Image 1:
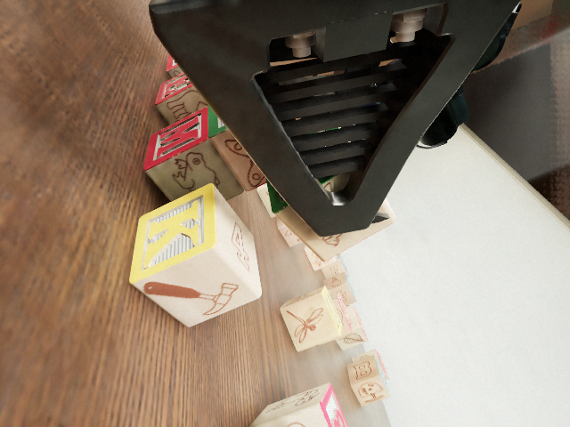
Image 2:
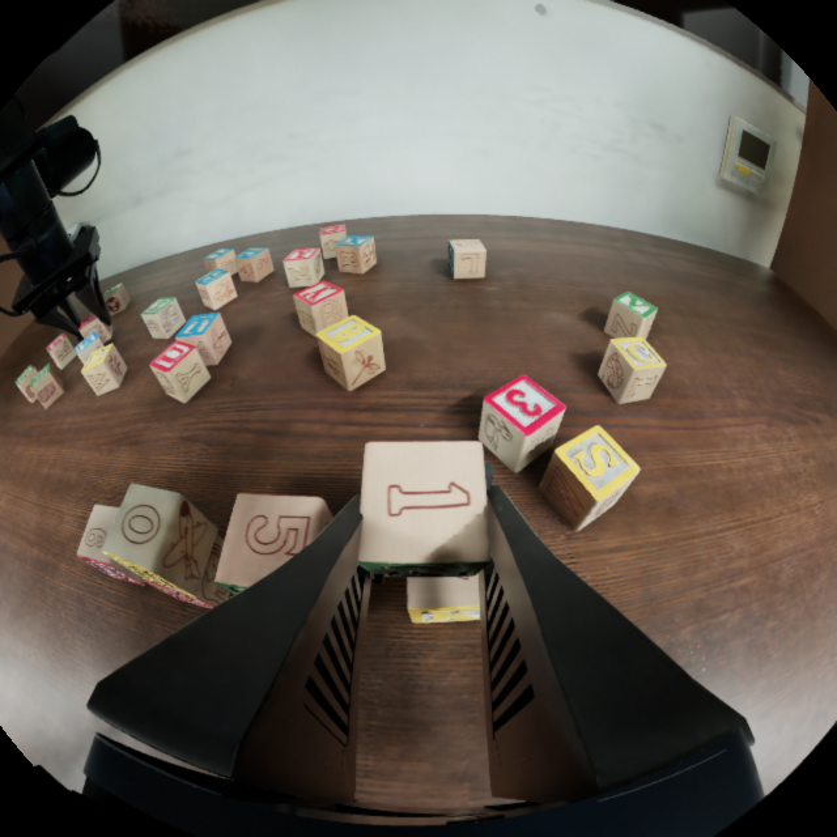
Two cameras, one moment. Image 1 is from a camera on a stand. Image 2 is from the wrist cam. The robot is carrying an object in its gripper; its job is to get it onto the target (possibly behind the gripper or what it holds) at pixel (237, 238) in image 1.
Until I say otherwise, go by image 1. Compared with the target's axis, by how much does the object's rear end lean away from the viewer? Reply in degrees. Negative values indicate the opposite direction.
-8

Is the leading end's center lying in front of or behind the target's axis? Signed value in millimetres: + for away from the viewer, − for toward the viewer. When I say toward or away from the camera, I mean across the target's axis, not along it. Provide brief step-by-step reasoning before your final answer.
Image 1: leading end at (291, 212), target at (237, 238)
Image 2: leading end at (424, 528), target at (450, 566)
Let g be the gap along the axis, d the offset away from image 1's camera, and s the offset downward in image 1
s ≈ -0.8 mm
In image 1 it looks 20.9 mm out along the axis: 0.96 g + 0.29 d = 20.9
In image 2 it looks -9.3 mm across the axis (right is positive): -0.85 d + 0.52 s = -9.3
Solving: g = 18.6 mm, d = 10.5 mm
Answer: 10.5

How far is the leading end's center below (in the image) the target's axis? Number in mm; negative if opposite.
-0.8
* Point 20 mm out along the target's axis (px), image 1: (292, 214)
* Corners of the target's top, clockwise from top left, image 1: (212, 180), (253, 234), (263, 297), (216, 244)
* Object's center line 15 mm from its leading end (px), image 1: (327, 189)
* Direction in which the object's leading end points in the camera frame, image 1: [-0.81, 0.51, 0.28]
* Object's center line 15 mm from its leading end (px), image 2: (424, 515)
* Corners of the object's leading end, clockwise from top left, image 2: (378, 483), (470, 482), (474, 576), (374, 576)
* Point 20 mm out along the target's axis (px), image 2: (453, 545)
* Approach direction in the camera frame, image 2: [0.04, 0.66, 0.75]
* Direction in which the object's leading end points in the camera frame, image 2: [0.03, 0.52, 0.86]
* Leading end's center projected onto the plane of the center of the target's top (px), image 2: (426, 550)
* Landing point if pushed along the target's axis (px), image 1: (244, 233)

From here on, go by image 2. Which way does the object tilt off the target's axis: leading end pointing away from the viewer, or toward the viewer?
Away

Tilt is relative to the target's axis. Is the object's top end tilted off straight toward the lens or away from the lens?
Toward the lens, 11 degrees.

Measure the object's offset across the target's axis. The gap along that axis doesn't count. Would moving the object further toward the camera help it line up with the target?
Yes

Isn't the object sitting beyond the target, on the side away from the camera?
Yes
